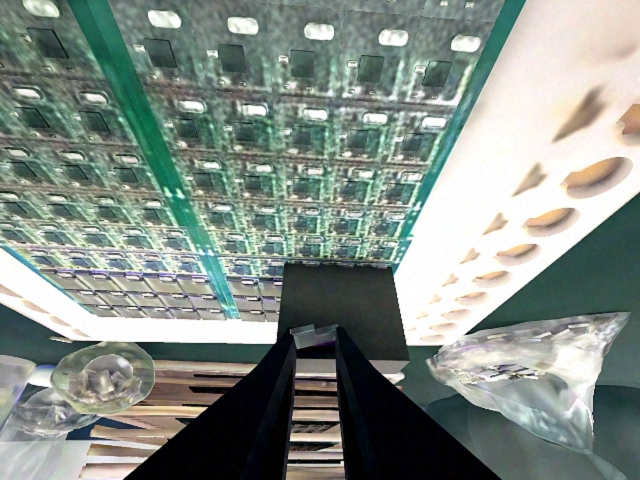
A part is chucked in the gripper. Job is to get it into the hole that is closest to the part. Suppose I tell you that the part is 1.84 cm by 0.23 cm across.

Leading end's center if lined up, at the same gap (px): (320, 336)

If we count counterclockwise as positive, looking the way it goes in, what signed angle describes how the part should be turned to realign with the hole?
-13°

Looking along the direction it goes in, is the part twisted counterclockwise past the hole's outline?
Yes.
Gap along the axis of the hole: 1.14 cm
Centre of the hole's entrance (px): (319, 345)
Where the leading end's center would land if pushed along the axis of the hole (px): (314, 350)
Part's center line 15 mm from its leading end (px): (315, 331)
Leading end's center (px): (315, 342)

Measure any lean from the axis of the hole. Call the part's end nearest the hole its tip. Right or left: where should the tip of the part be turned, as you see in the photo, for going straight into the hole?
left

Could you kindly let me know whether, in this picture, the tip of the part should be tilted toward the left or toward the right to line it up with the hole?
The tip should be tilted toward the left.

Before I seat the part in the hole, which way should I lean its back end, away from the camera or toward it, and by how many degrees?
Away from the camera, by 4 degrees.
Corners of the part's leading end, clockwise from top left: (294, 344), (336, 334), (337, 340), (295, 349)

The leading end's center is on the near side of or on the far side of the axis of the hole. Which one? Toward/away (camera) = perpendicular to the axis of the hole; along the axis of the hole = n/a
Near side

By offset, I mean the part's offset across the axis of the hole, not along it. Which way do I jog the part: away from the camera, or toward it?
away
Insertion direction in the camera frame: [-0.06, 0.63, 0.78]

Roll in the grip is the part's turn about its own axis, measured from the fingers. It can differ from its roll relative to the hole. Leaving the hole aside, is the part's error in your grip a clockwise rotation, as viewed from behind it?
No
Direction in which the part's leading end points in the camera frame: [0.00, 0.58, 0.81]
